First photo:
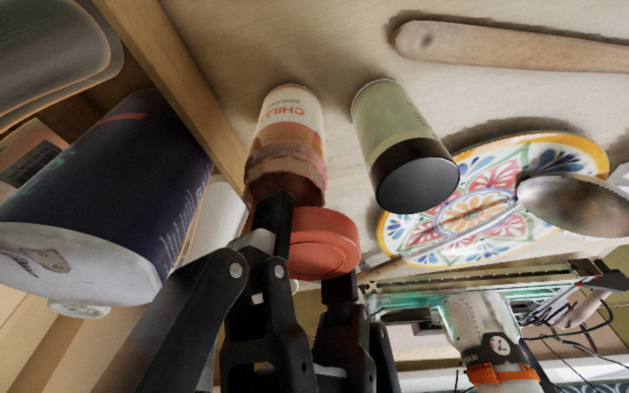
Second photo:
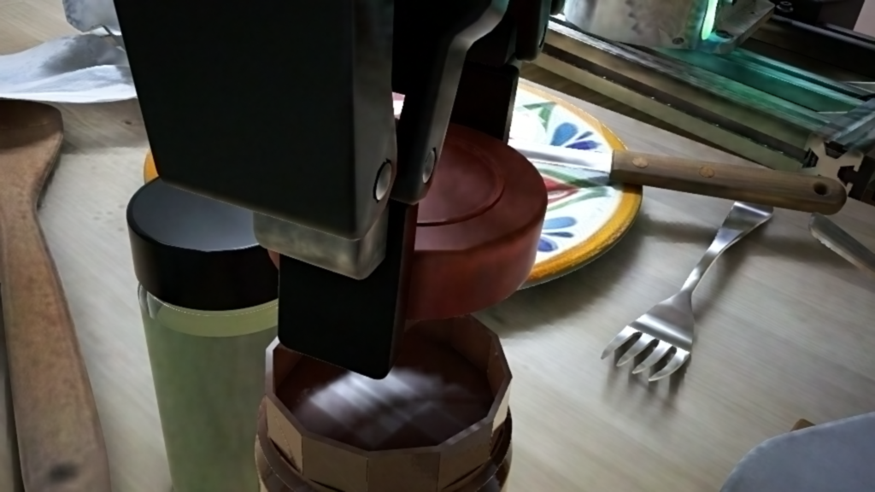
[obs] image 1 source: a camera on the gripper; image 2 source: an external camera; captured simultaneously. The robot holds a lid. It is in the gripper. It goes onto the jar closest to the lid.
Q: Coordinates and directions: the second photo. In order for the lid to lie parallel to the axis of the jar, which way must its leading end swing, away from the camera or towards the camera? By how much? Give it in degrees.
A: 1 deg towards

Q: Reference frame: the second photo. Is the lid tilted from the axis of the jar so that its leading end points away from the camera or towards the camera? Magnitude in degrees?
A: 1 deg away

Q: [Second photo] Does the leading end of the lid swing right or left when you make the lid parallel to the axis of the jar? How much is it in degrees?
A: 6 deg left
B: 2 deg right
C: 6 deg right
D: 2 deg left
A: B

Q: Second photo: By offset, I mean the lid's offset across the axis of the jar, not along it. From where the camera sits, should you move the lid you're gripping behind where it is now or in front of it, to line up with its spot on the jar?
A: In front

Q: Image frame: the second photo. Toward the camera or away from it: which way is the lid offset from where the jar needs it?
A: Away

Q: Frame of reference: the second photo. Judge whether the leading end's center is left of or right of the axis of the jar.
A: right

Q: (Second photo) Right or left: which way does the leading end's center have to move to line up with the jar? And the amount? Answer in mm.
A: 2 mm left
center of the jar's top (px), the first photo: (284, 201)
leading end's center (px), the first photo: (310, 237)
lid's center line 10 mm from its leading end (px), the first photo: (310, 252)
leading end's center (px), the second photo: (402, 235)
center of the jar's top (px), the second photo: (387, 363)
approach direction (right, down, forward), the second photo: [-0.06, 0.83, 0.55]
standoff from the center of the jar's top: 18 mm
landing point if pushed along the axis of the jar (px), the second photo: (399, 305)
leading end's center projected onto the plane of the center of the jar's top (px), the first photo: (309, 213)
